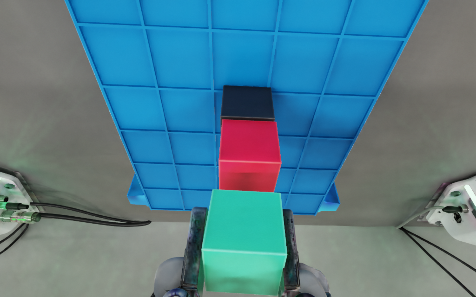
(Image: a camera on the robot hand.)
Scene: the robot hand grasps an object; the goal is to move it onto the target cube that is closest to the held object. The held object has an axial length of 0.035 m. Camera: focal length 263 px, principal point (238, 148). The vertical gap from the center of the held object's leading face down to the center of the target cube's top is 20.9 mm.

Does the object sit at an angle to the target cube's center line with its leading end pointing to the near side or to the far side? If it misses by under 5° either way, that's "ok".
Far side

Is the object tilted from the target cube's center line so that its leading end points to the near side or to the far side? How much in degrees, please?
Far side, 11°

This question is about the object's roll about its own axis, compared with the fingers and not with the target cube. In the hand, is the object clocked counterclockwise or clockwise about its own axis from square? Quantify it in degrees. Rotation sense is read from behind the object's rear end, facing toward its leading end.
Clockwise, 1°

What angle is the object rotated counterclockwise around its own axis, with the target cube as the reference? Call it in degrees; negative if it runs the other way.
+2

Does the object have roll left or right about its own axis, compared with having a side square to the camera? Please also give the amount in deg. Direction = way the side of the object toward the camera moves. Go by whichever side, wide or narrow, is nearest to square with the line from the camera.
Right, 1°

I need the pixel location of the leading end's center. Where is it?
(245, 213)

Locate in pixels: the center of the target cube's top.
(248, 180)

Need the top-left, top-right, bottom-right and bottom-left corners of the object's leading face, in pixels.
(212, 188), (280, 192), (273, 234), (214, 231)

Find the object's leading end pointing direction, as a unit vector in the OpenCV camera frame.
[0.05, -0.59, 0.81]

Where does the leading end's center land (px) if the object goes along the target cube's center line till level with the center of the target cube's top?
(245, 181)

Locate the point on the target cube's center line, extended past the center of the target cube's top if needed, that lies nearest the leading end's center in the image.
(248, 211)

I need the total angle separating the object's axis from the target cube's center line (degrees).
12°
